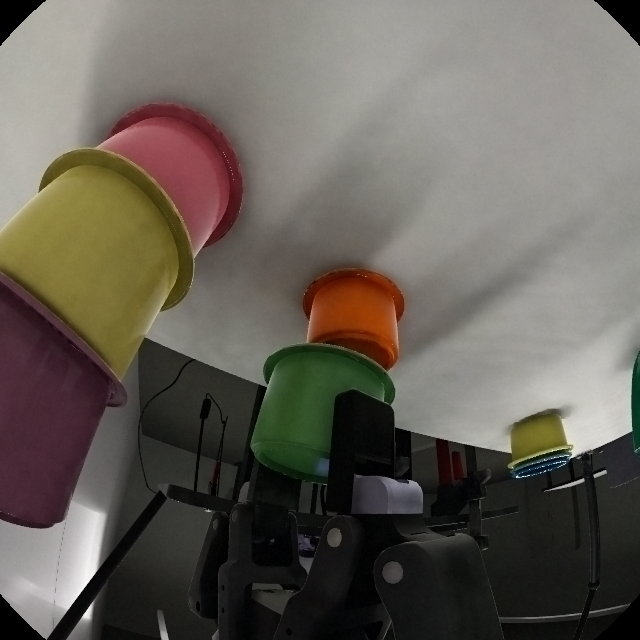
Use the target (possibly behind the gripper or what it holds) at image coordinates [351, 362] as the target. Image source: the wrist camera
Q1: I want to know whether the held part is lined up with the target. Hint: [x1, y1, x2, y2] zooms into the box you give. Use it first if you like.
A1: [190, 290, 450, 550]
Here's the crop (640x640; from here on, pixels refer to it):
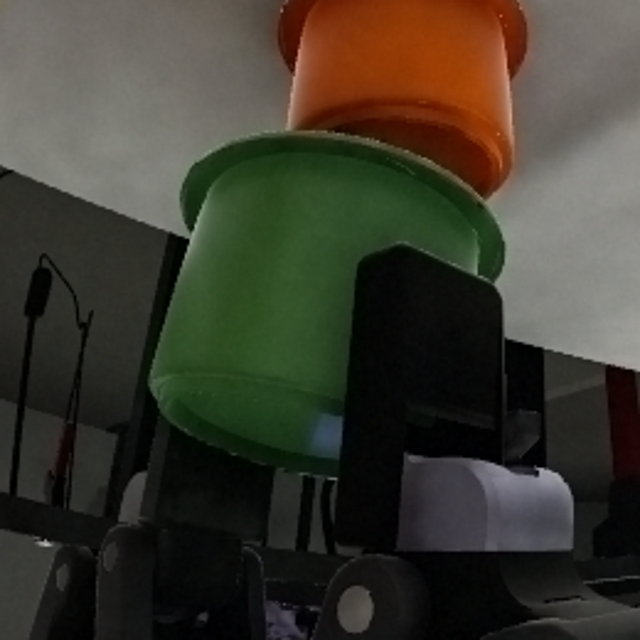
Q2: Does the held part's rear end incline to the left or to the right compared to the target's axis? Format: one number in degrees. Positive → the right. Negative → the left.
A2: -7
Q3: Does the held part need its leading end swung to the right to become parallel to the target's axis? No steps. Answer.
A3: No
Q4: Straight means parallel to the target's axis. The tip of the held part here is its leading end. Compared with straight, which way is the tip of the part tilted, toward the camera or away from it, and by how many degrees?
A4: Away from the camera, 5°
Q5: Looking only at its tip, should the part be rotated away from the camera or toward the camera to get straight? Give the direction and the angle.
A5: Toward the camera, 5°
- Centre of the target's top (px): (398, 178)
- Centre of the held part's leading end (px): (340, 234)
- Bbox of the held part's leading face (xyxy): [184, 125, 505, 310]
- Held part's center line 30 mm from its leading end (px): (300, 400)
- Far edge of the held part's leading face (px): (338, 305)
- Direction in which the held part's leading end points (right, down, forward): [0.21, -0.70, 0.69]
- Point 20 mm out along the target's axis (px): (393, 281)
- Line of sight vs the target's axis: 58°
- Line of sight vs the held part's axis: 59°
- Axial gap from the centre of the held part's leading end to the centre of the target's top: 12 mm
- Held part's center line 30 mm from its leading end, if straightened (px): (324, 408)
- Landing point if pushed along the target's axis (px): (346, 172)
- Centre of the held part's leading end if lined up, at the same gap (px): (395, 239)
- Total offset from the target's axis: 9 mm
